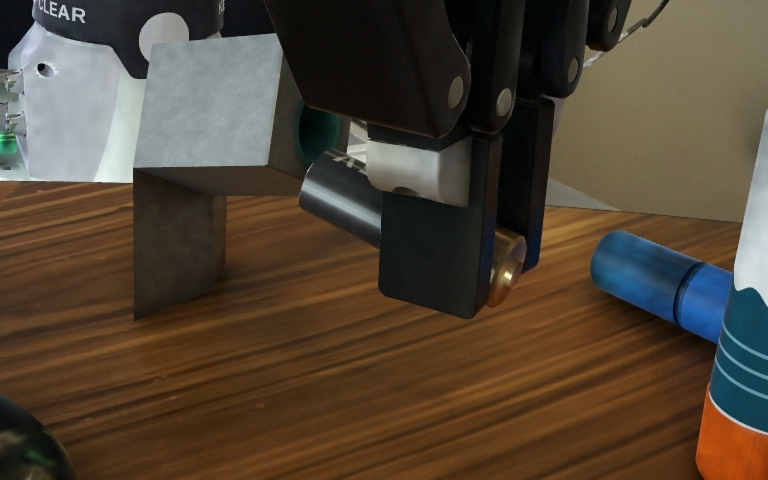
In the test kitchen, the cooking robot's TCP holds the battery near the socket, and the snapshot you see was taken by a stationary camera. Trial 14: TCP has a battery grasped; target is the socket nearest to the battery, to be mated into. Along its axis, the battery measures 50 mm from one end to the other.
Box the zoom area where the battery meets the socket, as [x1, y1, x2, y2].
[90, 0, 520, 430]
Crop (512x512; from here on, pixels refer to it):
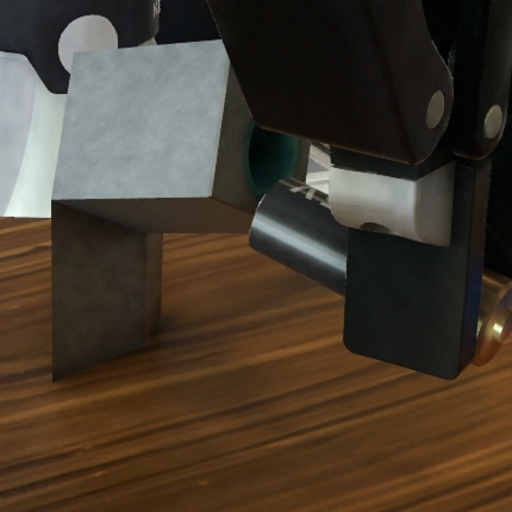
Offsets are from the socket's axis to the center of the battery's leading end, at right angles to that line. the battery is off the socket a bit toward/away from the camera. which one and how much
toward, 8.3 mm
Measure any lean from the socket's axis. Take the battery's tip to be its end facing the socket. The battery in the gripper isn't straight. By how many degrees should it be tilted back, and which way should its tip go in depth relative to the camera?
6°, tip away from the camera
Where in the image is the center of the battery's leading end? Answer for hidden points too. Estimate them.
[269, 212]
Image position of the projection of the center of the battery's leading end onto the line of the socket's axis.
[294, 149]
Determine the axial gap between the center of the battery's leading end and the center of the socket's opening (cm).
0.52 cm
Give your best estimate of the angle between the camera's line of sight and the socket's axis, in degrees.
54 deg
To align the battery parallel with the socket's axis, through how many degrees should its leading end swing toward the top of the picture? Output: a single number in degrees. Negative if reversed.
-23
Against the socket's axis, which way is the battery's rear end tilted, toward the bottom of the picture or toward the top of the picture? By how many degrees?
Down, 23 deg
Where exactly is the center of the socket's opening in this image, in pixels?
[271, 150]
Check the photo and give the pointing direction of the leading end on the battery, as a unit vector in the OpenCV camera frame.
[-0.83, -0.41, 0.39]
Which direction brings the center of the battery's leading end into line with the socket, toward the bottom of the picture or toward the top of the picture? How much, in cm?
Up, 1.13 cm
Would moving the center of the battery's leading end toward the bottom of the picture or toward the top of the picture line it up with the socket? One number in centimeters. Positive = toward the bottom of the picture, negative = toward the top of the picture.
-1.13
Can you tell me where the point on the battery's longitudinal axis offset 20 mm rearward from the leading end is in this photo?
[362, 256]
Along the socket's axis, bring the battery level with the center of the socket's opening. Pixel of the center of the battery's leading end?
[246, 212]
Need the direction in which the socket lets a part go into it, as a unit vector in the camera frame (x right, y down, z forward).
[-0.84, -0.02, 0.54]
